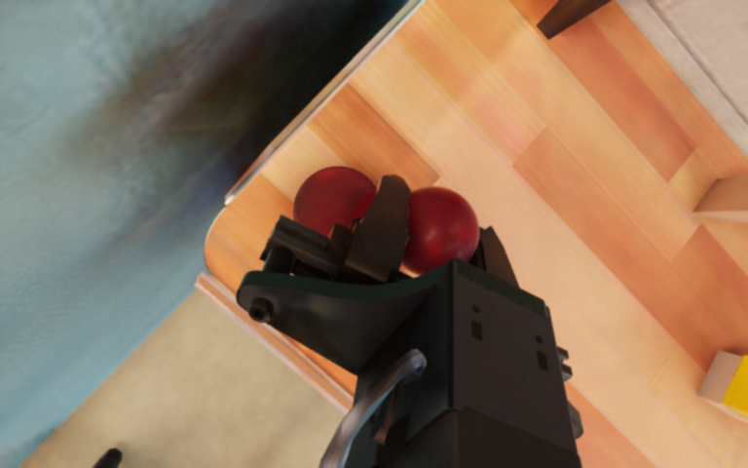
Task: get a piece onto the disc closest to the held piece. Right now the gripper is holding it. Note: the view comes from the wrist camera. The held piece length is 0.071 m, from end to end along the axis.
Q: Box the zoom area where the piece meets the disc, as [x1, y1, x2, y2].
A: [220, 80, 520, 380]
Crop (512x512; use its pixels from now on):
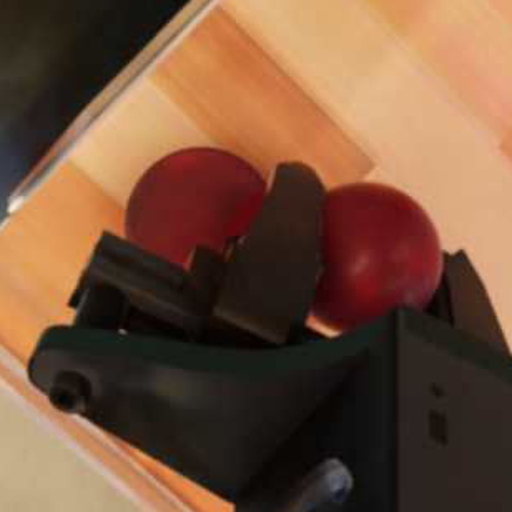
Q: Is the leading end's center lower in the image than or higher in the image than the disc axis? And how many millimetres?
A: lower, 8 mm
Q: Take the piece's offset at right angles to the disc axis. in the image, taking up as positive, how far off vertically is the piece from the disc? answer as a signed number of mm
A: -8 mm
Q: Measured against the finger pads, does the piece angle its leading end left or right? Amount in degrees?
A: 0 degrees
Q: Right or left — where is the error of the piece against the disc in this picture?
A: Right
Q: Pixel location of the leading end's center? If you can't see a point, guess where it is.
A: [291, 257]
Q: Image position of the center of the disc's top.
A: [204, 225]
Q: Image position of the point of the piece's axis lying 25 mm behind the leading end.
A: [320, 258]
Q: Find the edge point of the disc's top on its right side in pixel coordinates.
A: [280, 225]
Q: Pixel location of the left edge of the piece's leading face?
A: [218, 257]
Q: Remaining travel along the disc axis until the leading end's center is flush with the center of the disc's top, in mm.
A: Hard to tell from nearly end-on: about 0 to 16 mm. A side view would help.
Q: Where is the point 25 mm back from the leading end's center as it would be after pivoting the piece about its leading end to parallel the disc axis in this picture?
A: [320, 258]
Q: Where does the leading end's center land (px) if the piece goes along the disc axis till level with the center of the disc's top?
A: [290, 256]
